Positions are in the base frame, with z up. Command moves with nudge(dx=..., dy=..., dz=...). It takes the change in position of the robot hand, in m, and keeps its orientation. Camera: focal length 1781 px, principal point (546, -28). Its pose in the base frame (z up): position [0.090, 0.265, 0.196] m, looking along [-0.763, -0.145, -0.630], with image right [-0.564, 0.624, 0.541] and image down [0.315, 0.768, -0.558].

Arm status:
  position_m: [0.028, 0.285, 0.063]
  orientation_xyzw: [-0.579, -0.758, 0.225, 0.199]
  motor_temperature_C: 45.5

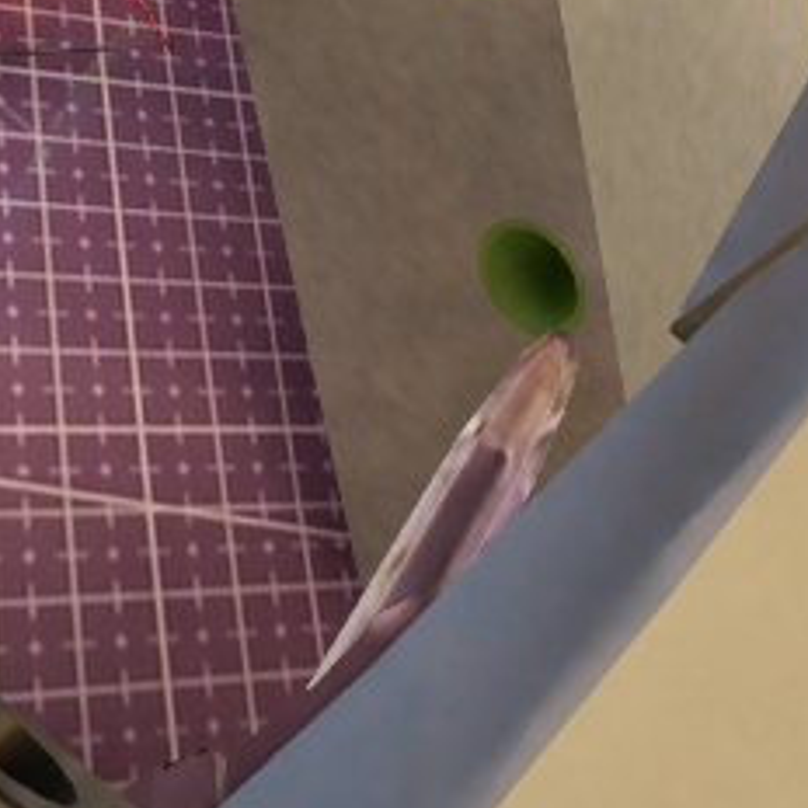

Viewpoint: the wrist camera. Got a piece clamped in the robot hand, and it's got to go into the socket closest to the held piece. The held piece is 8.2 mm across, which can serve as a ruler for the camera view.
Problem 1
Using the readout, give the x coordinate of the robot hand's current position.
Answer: 0.028 m
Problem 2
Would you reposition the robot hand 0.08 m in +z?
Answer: nudge(dx=0.000, dy=0.000, dz=0.080)
